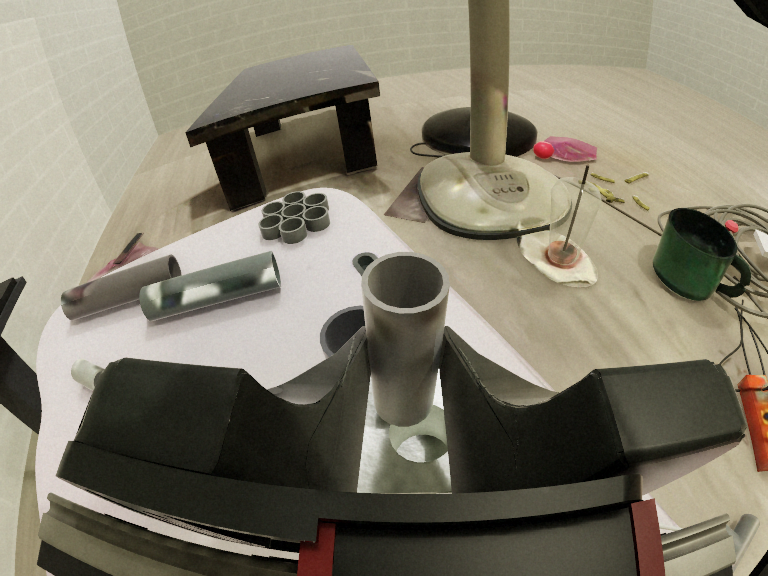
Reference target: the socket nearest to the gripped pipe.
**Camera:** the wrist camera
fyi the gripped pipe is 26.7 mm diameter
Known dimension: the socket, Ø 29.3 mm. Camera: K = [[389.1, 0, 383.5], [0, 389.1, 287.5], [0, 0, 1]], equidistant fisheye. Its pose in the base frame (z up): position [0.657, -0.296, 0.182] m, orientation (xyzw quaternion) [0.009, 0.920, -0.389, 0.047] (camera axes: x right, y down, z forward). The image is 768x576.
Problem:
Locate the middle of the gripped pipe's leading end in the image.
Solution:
(403, 400)
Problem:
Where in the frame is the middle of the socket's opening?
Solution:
(422, 431)
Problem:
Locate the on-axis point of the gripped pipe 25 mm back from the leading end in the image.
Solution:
(404, 371)
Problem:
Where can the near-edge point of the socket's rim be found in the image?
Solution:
(424, 462)
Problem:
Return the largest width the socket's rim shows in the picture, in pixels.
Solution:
67 px
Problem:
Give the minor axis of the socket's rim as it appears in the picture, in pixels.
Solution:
59 px
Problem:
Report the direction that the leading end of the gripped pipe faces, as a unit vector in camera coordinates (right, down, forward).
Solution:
[0.03, 0.70, 0.71]
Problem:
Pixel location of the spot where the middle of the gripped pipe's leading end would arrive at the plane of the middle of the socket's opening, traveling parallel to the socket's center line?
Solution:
(404, 404)
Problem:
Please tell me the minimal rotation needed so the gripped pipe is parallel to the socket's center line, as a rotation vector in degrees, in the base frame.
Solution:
[1, 4, 0]
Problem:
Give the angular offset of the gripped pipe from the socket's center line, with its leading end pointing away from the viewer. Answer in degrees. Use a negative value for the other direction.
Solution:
+1
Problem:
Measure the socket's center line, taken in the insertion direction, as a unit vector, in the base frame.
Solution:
[0.00, 0.00, -1.00]
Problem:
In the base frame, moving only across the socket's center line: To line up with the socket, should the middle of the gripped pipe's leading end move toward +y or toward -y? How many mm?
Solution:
+y, 14 mm
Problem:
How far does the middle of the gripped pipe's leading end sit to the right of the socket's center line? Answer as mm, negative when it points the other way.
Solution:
-7
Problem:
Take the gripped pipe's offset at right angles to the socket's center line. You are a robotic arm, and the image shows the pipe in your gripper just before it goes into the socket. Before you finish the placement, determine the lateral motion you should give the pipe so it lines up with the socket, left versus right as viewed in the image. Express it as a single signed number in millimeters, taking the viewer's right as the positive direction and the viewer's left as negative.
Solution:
+7 mm
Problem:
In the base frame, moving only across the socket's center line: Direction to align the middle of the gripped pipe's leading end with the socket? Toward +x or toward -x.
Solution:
-x
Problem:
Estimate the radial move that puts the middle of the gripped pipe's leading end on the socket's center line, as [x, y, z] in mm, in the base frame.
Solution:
[-7.9, 14.3, 0.0]
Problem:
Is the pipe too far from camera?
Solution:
Yes
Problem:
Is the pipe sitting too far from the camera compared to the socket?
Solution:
Yes
